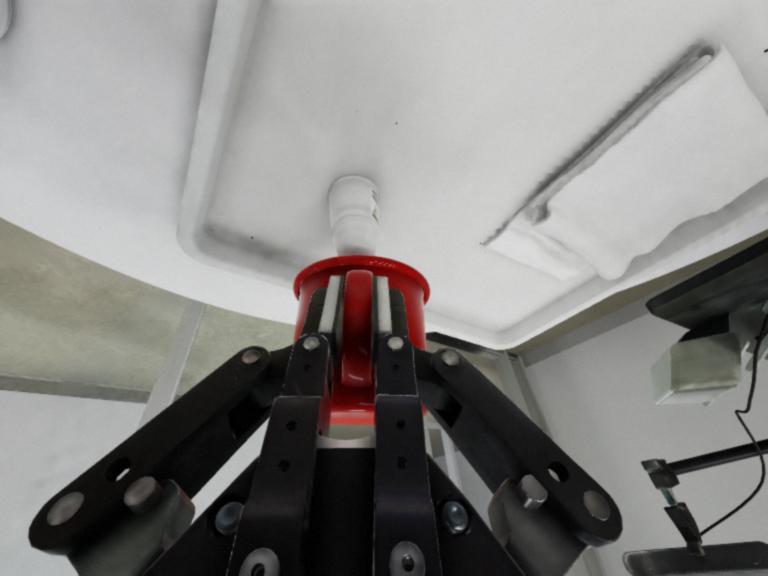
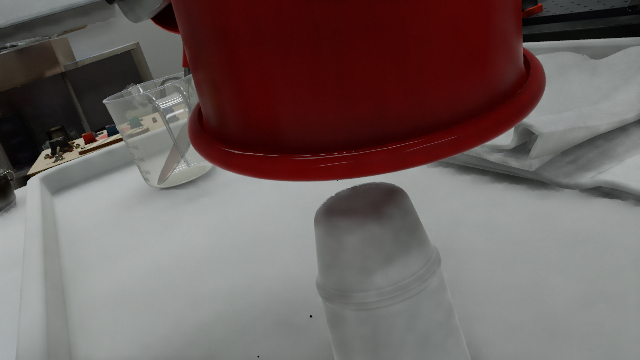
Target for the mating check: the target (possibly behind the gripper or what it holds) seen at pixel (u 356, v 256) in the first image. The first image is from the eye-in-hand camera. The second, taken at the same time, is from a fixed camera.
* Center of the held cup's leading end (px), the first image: (362, 291)
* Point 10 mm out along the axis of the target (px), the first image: (356, 266)
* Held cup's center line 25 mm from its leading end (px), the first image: (361, 325)
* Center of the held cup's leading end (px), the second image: (361, 101)
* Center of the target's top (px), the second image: (357, 195)
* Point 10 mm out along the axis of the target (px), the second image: (348, 163)
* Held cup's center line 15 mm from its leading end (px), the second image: (352, 46)
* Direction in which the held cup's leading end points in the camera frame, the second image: [0.17, 0.87, 0.46]
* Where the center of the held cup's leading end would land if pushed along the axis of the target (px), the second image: (384, 190)
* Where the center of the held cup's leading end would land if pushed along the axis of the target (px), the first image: (361, 263)
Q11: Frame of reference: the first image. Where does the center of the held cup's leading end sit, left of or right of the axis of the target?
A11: Right
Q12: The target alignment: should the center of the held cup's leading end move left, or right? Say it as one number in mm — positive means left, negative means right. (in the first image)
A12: 3.2
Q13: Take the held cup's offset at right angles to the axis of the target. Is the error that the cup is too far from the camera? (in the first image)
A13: Yes
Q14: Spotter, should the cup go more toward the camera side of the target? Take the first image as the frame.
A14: Yes
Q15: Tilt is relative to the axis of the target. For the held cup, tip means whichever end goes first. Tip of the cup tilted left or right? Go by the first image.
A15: Right
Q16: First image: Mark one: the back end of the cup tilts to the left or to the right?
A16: left
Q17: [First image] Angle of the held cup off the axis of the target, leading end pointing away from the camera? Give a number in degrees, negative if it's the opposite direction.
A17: -9.6
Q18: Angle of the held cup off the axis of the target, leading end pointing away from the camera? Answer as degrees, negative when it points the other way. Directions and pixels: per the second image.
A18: 8.7
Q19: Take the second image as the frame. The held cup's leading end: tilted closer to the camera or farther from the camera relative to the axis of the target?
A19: Farther
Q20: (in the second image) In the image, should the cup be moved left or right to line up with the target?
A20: Left
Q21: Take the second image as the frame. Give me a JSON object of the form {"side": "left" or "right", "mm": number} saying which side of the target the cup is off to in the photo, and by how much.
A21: {"side": "right", "mm": 7.8}
